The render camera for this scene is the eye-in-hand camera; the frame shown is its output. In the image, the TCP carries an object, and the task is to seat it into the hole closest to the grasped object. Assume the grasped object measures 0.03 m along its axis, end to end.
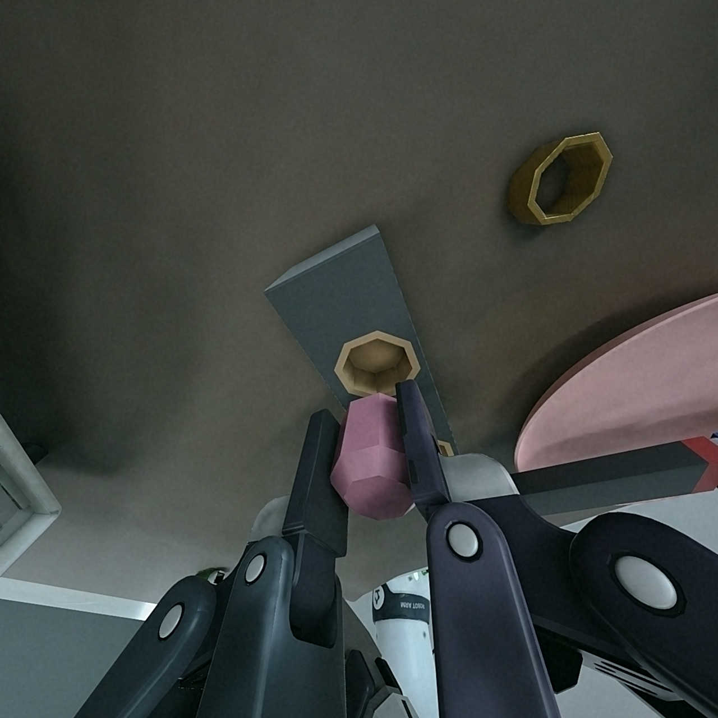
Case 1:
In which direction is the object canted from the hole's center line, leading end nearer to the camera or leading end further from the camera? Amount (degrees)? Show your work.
Leading end at (379, 424)
30 mm back along its center line: (378, 499)
If it were straight, that would be at (385, 508)
The difference has a component of 7.6 px nearer to the camera
At about 1.71 px/mm, that's 7.6 / 1.71 = 4.4 mm
Its rear end leans asin(4.4 / 30) = 8° that way, so its leading end points further from the camera
So: further, 8°
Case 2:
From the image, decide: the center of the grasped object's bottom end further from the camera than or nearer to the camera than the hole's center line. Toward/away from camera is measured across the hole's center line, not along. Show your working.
Leading end at (379, 424), hole at (377, 369)
Gap along the axis ≈ 22.5 mm
Pushed straight in, it lands at (376, 386)
Its miss has a component of 17.3 px further from the camera
Scale that way ≈ 1.69 px/mm
Offset = 17.3 / 1.69 = 10.2 mm
So: further
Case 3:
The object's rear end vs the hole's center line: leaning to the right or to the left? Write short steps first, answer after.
Leading end at (379, 424)
30 mm back along its center line: (378, 499)
If it were straight, that would be at (385, 508)
The difference has a component of 5.7 px to the left
At about 3.58 px/mm, that's 5.7 / 3.58 = 1.6 mm
Its rear end leans asin(1.6 / 30) = 3° that way, so its leading end points to the right
So: left
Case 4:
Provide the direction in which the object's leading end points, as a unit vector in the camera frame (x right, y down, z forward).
[0.08, -0.43, 0.90]
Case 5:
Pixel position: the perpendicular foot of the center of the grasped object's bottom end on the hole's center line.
(380, 405)
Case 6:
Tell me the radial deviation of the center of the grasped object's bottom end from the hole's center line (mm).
10.3 mm
